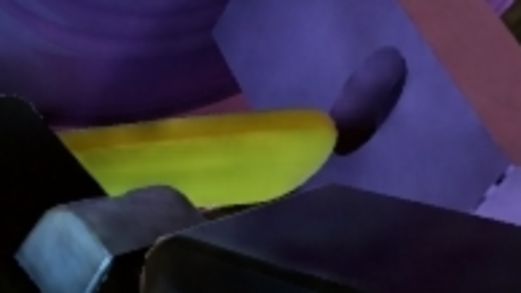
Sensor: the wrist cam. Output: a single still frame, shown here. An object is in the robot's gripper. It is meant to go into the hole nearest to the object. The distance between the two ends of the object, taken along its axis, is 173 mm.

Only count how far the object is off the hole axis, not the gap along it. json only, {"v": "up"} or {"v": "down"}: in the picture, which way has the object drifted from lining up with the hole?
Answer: {"v": "down"}
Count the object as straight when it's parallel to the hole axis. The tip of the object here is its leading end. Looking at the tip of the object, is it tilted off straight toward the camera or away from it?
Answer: Away
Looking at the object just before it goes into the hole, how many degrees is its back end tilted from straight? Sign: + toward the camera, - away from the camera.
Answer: +6°
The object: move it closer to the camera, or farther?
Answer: Closer
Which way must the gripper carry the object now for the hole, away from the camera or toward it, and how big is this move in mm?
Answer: Toward the camera, 1.8 mm.
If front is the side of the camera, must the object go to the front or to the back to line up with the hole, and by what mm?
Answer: To the front, 1.8 mm.
